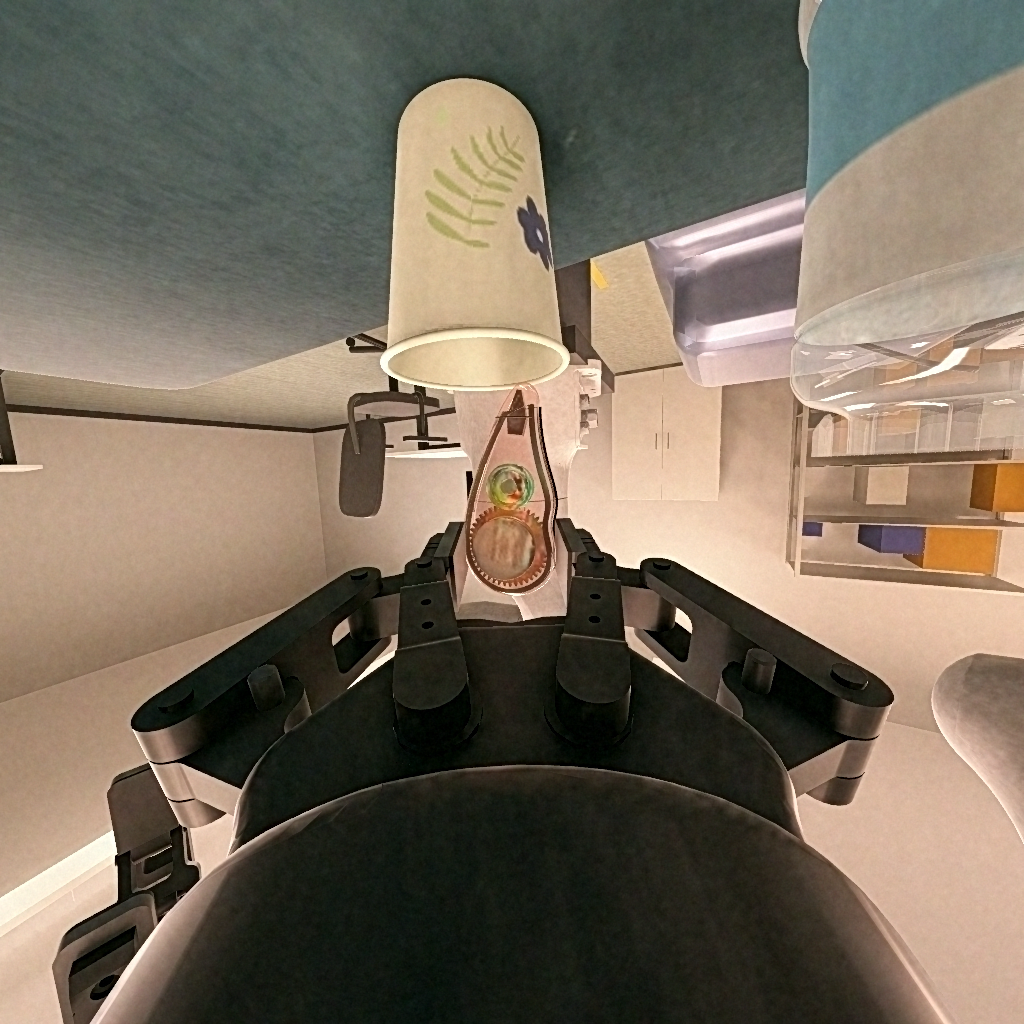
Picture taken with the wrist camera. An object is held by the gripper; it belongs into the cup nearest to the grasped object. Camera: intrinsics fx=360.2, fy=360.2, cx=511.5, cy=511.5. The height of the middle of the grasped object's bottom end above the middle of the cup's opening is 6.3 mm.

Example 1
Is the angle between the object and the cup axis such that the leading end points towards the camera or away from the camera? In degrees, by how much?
1.0° towards

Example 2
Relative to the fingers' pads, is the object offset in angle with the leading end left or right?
Right

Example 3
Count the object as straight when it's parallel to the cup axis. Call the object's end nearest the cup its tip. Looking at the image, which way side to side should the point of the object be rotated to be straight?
Left

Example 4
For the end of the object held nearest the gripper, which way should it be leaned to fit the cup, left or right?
right

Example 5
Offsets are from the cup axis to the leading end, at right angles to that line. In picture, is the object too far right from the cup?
Yes

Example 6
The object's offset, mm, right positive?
18.5 mm
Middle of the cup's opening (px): [480, 370]
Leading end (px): [525, 384]
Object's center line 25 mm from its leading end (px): [521, 446]
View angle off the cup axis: 75.1°
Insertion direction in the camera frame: [-0.04, -0.99, -0.12]
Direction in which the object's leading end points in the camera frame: [0.07, -0.99, -0.13]
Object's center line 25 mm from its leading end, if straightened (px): [527, 446]
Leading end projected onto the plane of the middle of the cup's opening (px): [525, 368]
